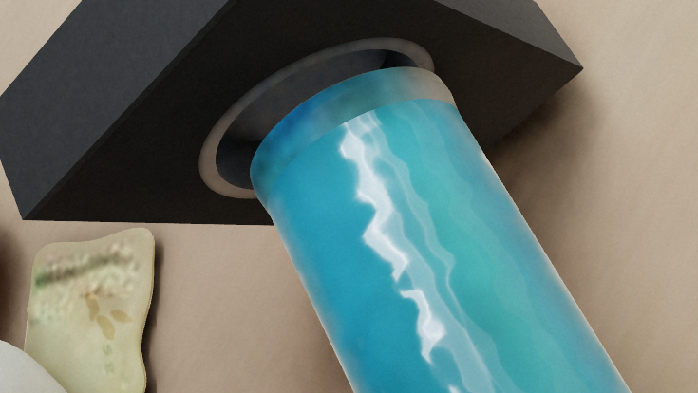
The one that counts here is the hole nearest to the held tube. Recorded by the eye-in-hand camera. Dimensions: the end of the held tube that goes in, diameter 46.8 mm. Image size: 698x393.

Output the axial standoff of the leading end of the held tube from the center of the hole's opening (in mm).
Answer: 5.0 mm

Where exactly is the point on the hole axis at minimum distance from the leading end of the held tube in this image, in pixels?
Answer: (332,141)

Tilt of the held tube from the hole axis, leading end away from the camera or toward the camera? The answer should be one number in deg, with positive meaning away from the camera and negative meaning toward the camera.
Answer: 1

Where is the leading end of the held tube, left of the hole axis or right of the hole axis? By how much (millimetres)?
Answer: right, 4.0 mm

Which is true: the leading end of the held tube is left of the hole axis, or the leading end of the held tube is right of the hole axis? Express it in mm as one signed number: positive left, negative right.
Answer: -4.0

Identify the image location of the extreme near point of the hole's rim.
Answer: (293,73)

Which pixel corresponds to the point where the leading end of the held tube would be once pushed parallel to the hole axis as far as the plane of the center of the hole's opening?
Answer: (338,115)

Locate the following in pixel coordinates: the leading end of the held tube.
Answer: (348,132)

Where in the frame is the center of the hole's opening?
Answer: (322,124)

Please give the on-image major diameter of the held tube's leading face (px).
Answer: 215 px

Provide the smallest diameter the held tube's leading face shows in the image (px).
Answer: 99 px

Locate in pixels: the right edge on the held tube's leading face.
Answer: (442,83)

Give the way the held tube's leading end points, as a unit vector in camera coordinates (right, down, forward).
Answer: [-0.48, -0.78, 0.40]

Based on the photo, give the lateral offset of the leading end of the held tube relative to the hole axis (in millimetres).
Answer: 4.0 mm
